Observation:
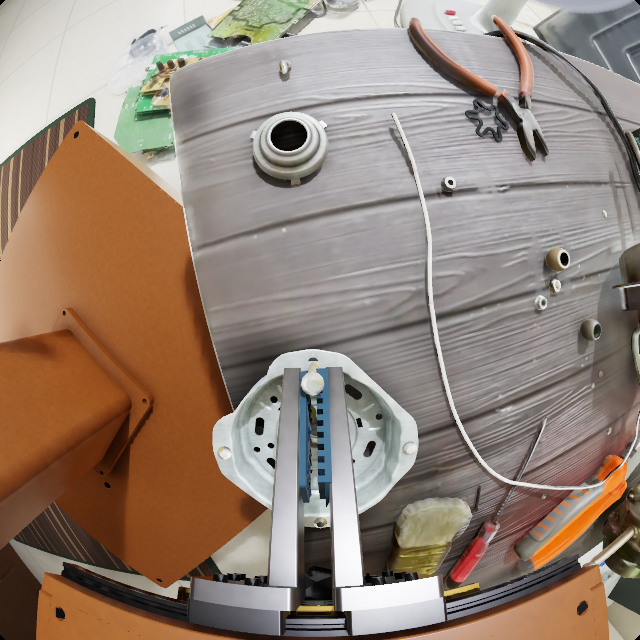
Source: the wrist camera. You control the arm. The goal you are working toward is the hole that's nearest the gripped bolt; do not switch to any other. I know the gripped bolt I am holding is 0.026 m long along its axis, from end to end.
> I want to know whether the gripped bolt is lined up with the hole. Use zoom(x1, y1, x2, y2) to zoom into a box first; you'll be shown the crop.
zoom(270, 310, 370, 410)
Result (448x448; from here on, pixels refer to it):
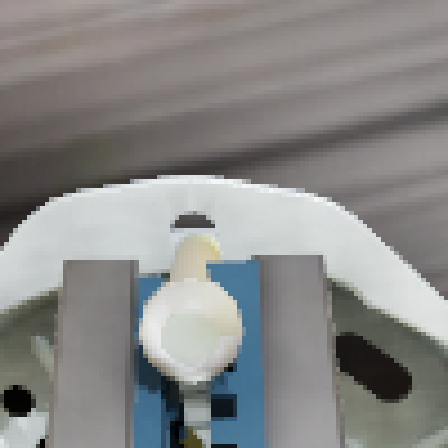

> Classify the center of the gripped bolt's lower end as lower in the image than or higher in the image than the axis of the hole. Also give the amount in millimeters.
1.6 mm higher

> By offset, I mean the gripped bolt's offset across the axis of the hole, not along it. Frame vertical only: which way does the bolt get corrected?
Toward the bottom
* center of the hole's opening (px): (193, 235)
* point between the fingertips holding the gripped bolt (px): (198, 345)
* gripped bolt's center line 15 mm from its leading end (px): (193, 297)
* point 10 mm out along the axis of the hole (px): (192, 261)
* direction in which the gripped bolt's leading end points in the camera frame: [0.00, -0.08, 1.00]
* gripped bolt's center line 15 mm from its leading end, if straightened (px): (197, 302)
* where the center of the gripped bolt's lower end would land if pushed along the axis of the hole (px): (197, 219)
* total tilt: 1.8 degrees
